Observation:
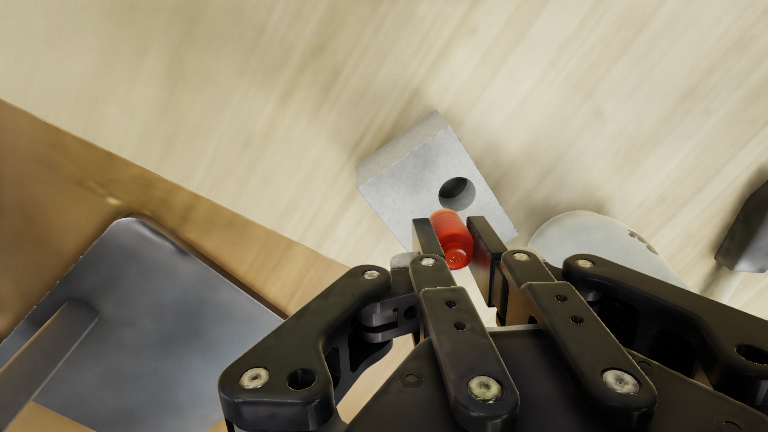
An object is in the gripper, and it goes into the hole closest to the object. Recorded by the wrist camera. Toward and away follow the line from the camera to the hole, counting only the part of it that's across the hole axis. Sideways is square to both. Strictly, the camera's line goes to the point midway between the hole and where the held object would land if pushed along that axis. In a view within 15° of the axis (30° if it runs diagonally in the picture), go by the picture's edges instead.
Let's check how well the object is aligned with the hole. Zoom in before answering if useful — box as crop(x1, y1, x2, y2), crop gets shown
crop(370, 160, 500, 290)
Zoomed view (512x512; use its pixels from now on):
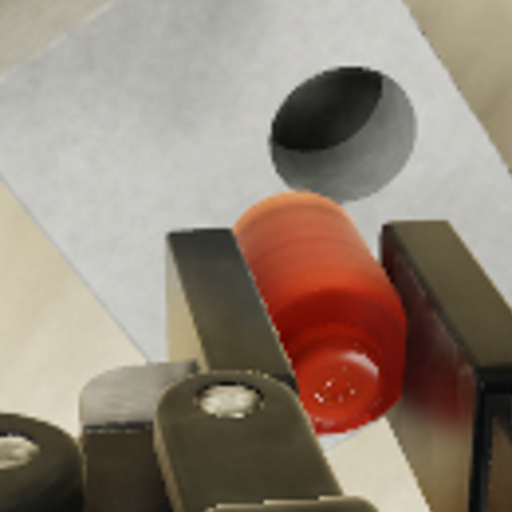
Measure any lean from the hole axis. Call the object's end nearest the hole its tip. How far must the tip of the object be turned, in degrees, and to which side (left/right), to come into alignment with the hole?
3.3 degrees, left
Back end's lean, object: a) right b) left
b
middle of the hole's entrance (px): (343, 136)
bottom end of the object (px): (291, 250)
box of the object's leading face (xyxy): [223, 189, 359, 308]
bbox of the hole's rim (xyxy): [269, 66, 416, 203]
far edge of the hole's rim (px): (372, 194)
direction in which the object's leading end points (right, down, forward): [-0.03, -0.47, 0.88]
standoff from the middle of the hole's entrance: 24 mm
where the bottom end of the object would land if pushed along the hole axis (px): (252, 165)
